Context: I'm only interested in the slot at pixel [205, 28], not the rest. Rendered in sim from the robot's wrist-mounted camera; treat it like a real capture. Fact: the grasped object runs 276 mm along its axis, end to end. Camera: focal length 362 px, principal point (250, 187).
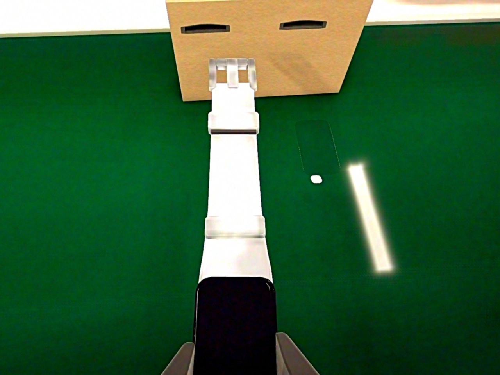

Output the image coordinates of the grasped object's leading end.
(232, 58)

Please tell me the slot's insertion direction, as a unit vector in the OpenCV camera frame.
[-0.11, -0.88, 0.45]

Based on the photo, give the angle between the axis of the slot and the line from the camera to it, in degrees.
39

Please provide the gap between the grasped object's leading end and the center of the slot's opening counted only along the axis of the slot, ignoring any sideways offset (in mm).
40

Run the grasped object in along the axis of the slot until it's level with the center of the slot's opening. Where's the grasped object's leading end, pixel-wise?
(225, 1)

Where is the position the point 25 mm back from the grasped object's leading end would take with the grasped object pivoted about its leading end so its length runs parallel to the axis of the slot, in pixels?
(237, 102)

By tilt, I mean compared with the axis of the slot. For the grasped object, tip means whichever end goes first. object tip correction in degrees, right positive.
-6

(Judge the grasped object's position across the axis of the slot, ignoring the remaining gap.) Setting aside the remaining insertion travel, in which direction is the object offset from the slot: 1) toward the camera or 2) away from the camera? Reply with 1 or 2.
1

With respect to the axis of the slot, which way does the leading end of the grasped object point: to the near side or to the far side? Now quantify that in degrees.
1° to the far side
